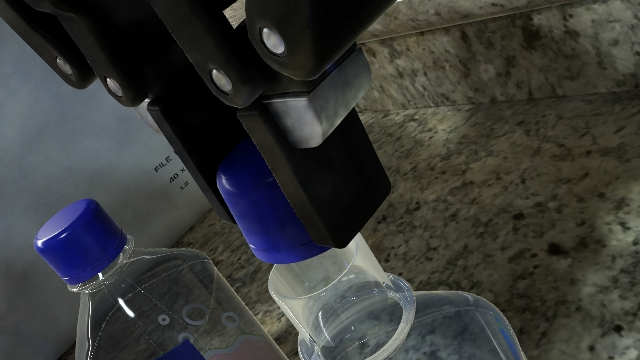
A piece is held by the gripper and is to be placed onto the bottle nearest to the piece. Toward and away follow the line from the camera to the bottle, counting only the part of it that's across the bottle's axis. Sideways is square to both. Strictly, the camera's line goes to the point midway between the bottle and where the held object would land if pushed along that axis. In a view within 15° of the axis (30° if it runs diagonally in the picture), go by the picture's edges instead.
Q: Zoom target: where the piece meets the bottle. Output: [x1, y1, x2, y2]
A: [180, 130, 410, 360]
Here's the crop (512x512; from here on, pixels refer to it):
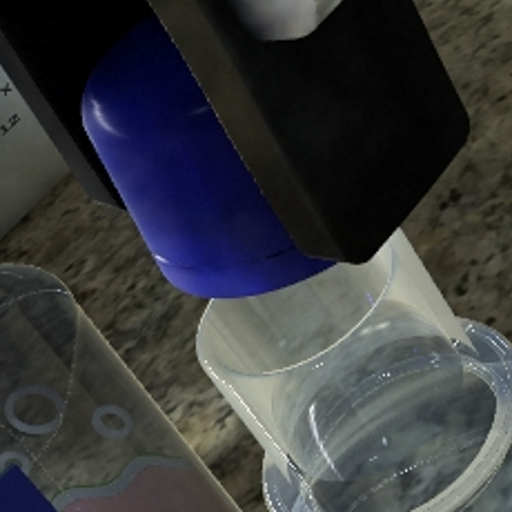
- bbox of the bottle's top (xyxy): [196, 210, 408, 387]
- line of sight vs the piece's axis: 60°
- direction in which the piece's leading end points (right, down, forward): [0.38, 0.81, 0.45]
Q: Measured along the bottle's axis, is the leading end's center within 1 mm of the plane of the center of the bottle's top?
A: no
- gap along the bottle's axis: 5.1 mm
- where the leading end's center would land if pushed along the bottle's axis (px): [309, 238]
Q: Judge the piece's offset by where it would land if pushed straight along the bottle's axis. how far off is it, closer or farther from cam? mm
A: farther, 8.2 mm
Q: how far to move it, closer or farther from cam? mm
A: closer, 8.2 mm
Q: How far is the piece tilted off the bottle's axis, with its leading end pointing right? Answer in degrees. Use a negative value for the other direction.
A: -6
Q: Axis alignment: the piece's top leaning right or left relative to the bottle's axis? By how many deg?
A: right, 6°
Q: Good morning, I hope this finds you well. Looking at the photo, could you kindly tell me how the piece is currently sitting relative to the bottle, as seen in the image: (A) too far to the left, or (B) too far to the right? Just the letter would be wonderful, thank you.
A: B
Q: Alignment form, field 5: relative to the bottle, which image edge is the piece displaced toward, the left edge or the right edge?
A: Right edge
